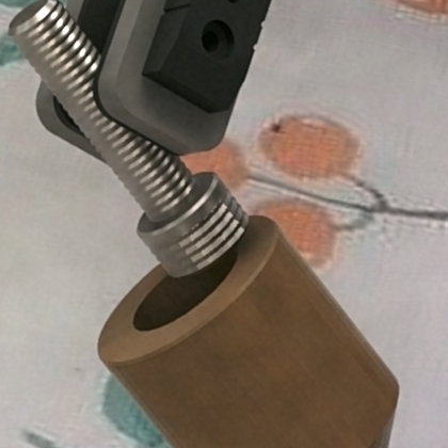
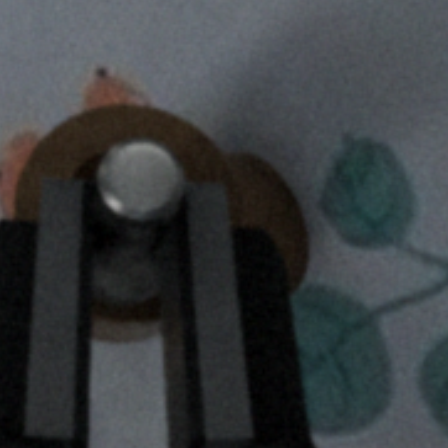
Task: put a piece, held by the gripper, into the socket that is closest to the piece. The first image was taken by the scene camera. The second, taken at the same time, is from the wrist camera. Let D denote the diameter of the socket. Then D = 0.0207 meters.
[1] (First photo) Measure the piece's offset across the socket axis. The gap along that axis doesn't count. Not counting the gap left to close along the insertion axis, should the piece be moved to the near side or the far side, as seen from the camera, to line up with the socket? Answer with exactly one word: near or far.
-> near
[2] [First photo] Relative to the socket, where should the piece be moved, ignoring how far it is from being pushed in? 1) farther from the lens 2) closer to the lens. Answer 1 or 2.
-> 2
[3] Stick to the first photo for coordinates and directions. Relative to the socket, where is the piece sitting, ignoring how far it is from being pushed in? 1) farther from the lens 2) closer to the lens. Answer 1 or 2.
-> 1
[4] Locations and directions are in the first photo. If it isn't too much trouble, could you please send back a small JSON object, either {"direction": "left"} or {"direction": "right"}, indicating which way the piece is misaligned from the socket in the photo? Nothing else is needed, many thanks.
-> {"direction": "right"}
